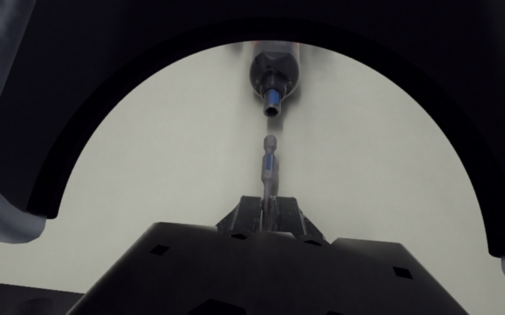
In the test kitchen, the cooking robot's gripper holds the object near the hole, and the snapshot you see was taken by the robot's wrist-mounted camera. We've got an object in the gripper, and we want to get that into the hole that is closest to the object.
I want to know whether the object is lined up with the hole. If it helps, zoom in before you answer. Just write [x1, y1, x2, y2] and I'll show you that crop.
[220, 80, 330, 190]
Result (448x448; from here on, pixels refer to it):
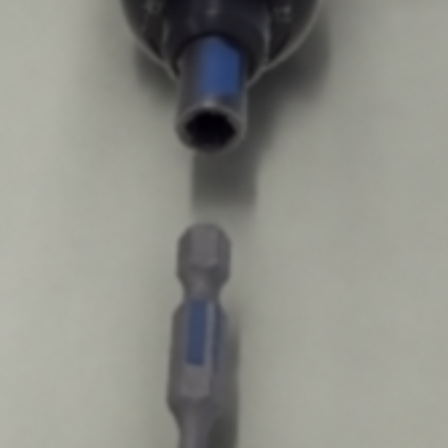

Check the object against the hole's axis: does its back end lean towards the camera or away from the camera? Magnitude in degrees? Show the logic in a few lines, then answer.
If it were straight, the object would be seen about 50° from end-on
It's seen about 56° from end-on
Its back end leans 56 - 50 = 6° away from the camera, so its leading end points towards the camera
Final answer: 6° away

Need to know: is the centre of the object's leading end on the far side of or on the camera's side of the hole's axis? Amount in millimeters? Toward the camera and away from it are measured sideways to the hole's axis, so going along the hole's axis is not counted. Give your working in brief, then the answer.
Leading end at (205, 233), hole at (210, 130)
Gap along the axis ≈ 19.1 mm
Pushed straight in, it lands at (211, 134)
Its miss has a component of 3.2 px away from the camera
Scale that way ≈ 4.94 px/mm
Offset = 3.2 / 4.94 = 0.6 mm
Final answer: 0.6 mm to the far side

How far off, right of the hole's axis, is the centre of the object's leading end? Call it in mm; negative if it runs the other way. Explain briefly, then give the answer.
Leading end at (205, 233), hole at (210, 130)
Gap along the axis ≈ 19.1 mm
Pushed straight in, it lands at (211, 134)
Its miss has a component of 1.8 px right
Scale that way ≈ 6.86 px/mm
Offset = 1.8 / 6.86 = 0.3 mm
Final answer: 0.3

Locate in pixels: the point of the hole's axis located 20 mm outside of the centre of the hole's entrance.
(203, 236)

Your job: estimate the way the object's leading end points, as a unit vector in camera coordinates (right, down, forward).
[0.09, -0.87, 0.48]

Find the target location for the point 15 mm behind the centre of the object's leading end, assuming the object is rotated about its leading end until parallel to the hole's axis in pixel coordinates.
(199, 324)
